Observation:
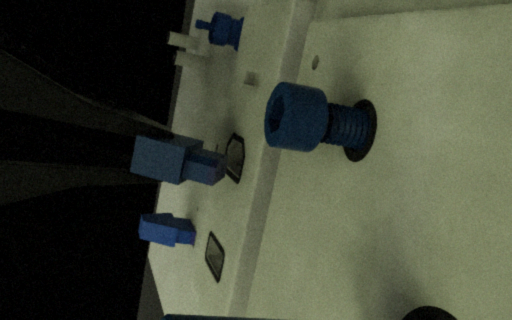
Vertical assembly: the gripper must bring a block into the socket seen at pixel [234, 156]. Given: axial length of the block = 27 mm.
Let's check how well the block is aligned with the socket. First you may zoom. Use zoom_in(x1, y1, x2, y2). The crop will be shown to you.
zoom_in(70, 60, 270, 260)
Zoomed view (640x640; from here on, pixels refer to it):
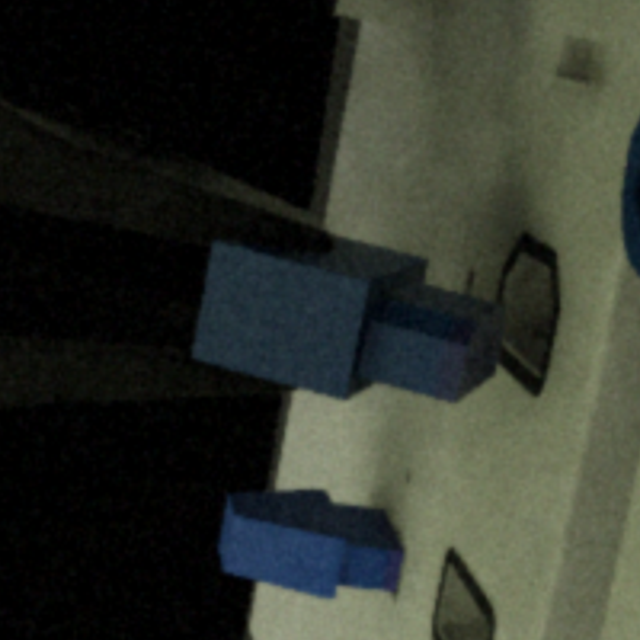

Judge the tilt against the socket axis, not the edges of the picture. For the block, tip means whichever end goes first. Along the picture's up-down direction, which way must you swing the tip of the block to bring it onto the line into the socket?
Upward

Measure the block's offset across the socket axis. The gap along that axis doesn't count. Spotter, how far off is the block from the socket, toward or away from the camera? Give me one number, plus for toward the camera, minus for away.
+12 mm

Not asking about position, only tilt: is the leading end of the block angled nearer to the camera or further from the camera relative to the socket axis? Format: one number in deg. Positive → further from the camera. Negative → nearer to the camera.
-27

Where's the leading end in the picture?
(484, 351)

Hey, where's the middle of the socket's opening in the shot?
(525, 308)

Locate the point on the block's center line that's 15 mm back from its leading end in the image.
(347, 315)

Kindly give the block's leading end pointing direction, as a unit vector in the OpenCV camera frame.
[0.96, 0.25, -0.14]

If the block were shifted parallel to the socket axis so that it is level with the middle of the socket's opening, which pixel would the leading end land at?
(552, 361)
